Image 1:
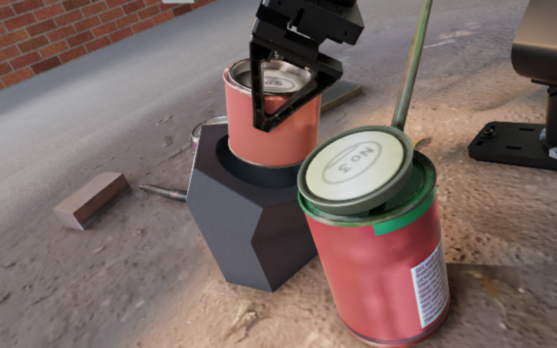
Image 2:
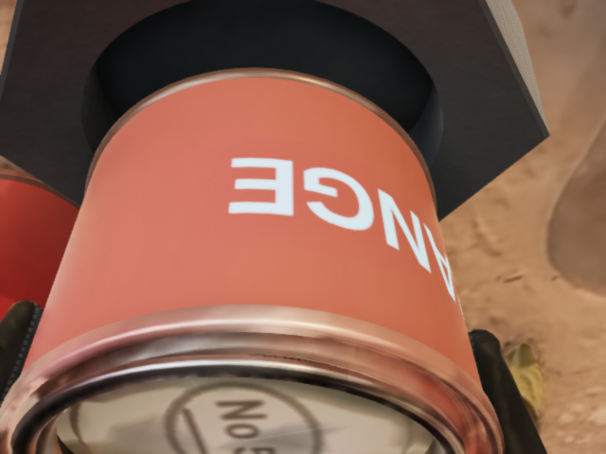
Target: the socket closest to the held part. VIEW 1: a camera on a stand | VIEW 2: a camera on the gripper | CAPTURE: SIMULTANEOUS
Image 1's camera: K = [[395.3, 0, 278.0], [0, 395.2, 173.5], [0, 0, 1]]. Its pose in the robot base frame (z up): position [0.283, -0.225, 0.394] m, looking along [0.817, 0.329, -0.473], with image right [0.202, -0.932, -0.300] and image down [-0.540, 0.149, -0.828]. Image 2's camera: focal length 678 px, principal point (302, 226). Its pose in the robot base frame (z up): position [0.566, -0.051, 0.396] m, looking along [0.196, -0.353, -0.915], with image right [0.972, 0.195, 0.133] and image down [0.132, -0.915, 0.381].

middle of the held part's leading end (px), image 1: (273, 142)
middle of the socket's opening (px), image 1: (261, 158)
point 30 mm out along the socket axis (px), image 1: (270, 131)
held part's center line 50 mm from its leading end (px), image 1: (274, 90)
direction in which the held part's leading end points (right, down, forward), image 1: [-0.03, 0.80, 0.60]
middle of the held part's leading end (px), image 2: (262, 223)
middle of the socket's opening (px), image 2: (264, 142)
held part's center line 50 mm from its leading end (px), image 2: (250, 411)
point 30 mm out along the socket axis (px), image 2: (259, 249)
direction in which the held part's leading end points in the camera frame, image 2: [0.00, -0.66, 0.75]
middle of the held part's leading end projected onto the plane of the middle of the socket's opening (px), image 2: (265, 157)
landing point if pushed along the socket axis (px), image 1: (267, 159)

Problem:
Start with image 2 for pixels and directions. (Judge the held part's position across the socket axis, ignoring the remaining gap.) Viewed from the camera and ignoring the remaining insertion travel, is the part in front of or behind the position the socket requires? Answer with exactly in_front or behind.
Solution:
behind

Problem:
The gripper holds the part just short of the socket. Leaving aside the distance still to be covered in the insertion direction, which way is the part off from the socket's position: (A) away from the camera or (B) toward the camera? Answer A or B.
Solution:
A

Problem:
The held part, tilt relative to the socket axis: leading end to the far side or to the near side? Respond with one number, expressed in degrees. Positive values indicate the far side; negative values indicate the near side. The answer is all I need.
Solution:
15

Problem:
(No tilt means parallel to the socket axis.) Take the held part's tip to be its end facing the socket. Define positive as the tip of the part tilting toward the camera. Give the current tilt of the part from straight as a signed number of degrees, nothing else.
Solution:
-15

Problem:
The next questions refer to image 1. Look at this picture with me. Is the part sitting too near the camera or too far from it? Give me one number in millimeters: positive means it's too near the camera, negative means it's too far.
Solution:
-1.0 mm
